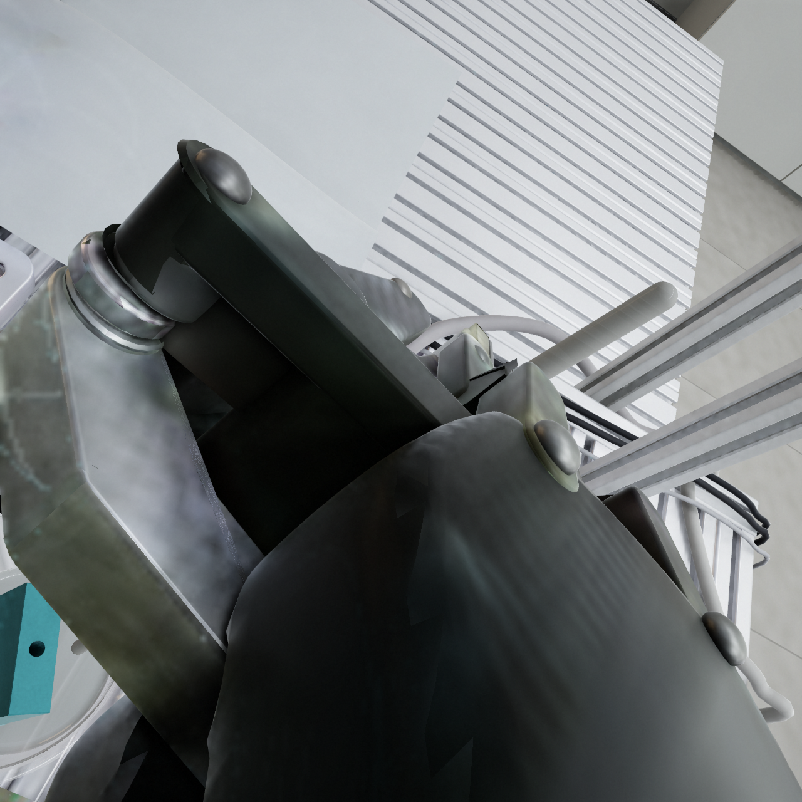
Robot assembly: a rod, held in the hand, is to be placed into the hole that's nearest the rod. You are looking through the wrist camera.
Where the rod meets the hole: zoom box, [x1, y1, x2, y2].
[10, 600, 110, 700]
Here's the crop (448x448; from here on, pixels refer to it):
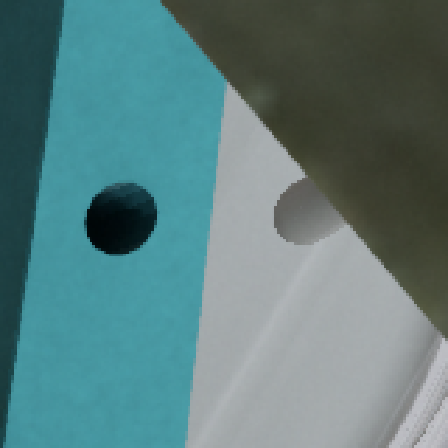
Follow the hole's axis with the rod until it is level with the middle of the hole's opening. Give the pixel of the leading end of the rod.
(172, 261)
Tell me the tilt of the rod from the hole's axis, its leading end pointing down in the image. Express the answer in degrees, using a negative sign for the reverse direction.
6
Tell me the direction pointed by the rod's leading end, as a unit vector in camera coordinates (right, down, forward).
[-0.70, 0.47, 0.54]
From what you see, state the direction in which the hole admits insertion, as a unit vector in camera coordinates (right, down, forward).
[-0.76, 0.37, 0.54]
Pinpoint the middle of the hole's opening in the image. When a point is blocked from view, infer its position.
(121, 218)
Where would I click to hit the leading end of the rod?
(295, 219)
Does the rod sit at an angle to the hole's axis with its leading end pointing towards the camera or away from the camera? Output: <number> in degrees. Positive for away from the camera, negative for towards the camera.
2
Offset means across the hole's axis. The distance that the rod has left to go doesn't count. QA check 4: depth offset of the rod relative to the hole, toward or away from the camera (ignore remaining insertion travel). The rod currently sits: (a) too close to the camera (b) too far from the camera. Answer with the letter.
b
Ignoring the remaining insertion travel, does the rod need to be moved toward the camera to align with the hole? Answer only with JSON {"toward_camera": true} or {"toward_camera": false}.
{"toward_camera": true}
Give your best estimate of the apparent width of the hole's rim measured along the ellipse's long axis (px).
78
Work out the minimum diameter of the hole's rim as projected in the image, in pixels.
68
